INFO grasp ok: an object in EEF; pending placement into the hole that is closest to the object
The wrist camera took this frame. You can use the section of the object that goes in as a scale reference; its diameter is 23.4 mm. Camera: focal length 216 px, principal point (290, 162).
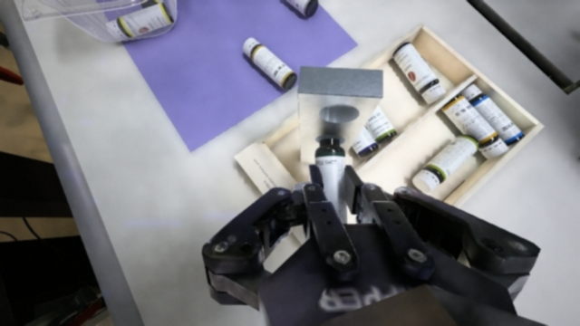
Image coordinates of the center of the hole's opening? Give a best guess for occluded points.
(330, 140)
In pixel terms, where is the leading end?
(329, 140)
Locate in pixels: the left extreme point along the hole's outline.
(315, 139)
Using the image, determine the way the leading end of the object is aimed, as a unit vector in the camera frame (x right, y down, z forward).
[-0.01, -0.99, 0.10]
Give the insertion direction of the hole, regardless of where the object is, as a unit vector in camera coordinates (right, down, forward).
[0.10, -0.96, 0.24]
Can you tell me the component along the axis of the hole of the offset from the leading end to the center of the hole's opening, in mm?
1.7 mm
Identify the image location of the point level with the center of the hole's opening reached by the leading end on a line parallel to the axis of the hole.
(329, 138)
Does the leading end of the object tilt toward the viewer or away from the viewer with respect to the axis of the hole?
Toward
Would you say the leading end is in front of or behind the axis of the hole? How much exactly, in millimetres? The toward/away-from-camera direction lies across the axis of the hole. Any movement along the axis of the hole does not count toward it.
Can't tell exactly from this view: somewhere between 11.0 mm in front and 1.0 mm in front. I'd look again from closer, or from another side.
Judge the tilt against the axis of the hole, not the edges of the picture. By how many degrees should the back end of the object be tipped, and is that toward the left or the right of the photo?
5°, toward the left.
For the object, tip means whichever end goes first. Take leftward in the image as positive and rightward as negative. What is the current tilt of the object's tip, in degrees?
5°
